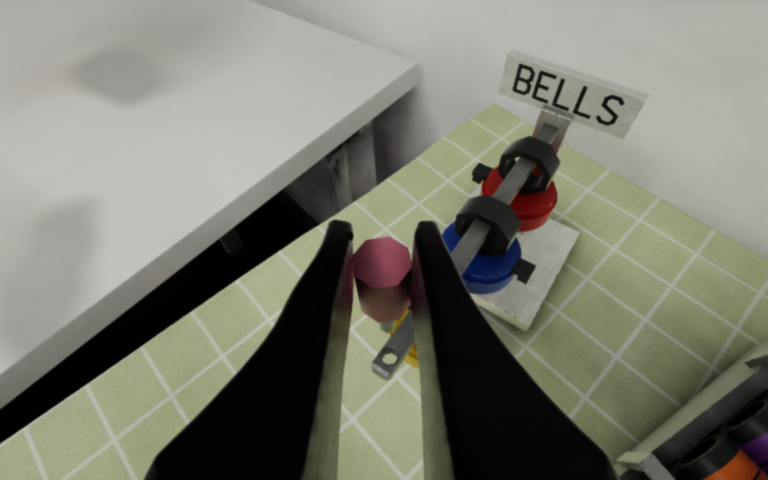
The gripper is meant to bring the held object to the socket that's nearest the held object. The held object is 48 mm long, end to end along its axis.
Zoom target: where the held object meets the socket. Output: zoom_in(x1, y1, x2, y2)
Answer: zoom_in(350, 280, 450, 380)
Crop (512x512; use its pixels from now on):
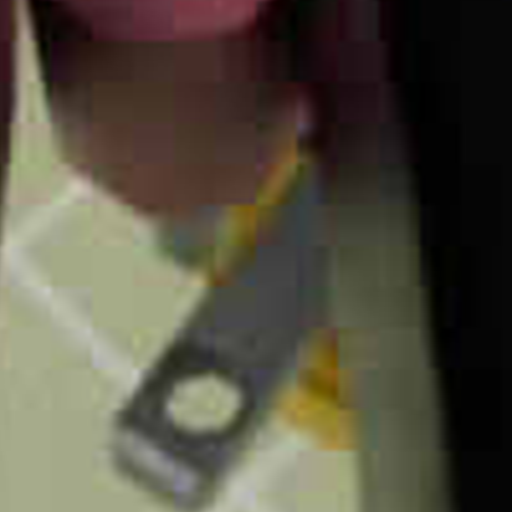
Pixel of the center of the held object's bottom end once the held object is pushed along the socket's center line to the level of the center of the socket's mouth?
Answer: (200, 395)
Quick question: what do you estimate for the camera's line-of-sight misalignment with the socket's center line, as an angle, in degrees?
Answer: 19°
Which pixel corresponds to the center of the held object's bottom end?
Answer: (193, 259)
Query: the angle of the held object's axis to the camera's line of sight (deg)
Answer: 21°
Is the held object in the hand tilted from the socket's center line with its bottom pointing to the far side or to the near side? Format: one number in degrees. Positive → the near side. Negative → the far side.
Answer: -1
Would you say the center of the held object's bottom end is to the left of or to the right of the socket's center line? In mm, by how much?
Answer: left, 0.3 mm
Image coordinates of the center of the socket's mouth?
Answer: (203, 388)
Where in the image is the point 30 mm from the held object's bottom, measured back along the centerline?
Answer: (176, 64)
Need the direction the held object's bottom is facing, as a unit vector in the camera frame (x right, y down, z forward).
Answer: [0.04, 0.55, 0.83]
